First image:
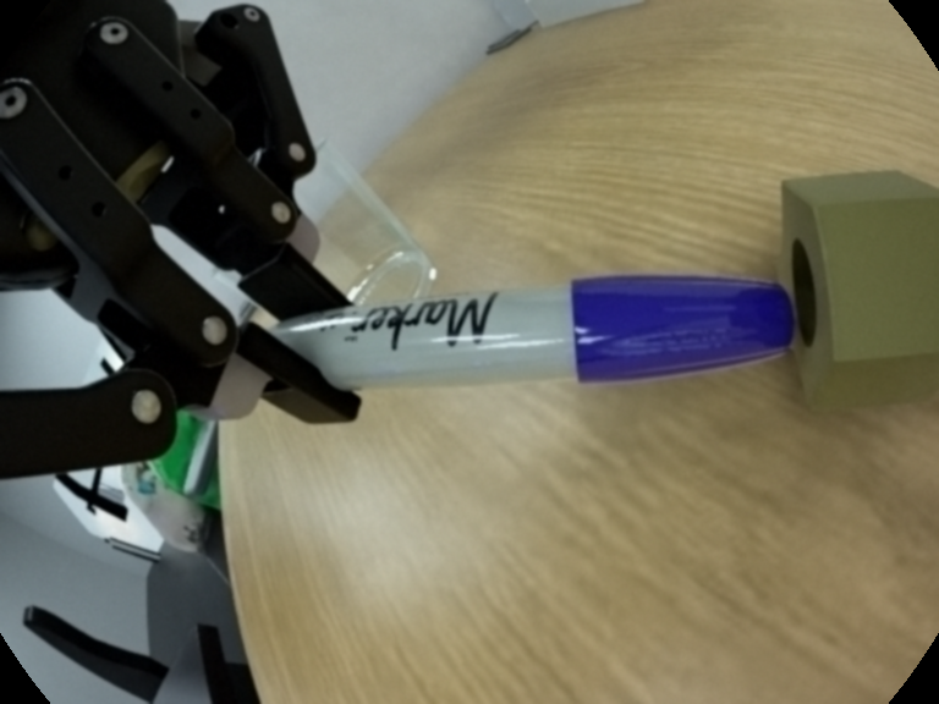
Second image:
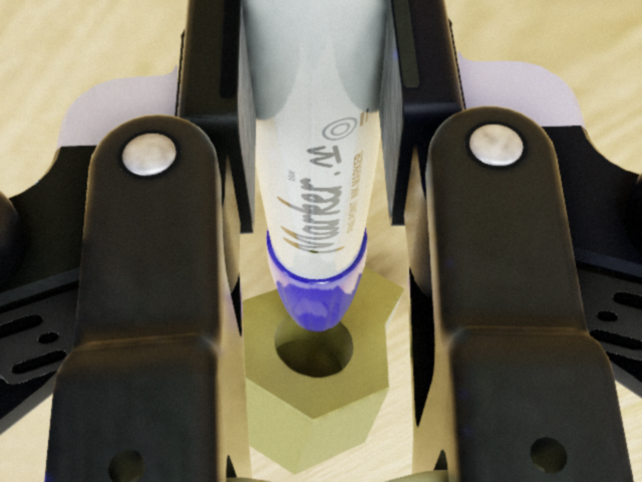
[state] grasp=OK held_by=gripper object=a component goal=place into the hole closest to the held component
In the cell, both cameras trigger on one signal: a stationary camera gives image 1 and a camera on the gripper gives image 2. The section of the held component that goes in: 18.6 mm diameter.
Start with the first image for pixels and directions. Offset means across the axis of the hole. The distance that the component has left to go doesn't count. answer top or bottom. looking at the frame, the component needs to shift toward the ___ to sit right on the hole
top
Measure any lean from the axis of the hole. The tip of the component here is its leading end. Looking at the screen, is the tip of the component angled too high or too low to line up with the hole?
Too low
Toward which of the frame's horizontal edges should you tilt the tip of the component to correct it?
Toward the top edge
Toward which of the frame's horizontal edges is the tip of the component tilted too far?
Toward the bottom edge
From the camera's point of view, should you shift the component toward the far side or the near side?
The near side
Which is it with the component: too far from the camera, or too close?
Too far from the camera, 7 mm.
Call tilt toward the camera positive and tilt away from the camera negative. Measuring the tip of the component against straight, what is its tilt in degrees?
-21.1°
